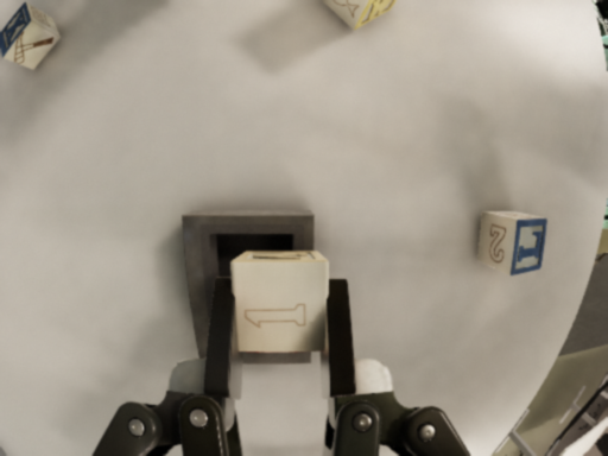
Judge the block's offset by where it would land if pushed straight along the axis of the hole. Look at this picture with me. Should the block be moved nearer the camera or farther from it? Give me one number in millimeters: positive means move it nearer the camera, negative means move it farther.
+1.7 mm

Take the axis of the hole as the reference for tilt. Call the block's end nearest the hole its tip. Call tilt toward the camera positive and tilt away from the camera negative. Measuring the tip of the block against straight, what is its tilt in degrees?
-8.6°

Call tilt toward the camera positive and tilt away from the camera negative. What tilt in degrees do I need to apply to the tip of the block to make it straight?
+8.6°

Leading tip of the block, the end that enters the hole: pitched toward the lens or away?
Away

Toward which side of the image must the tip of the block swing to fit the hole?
Left

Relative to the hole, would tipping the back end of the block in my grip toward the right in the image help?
Yes

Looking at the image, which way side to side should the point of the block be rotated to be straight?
Left

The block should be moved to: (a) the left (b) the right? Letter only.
a

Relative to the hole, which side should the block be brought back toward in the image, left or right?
Left
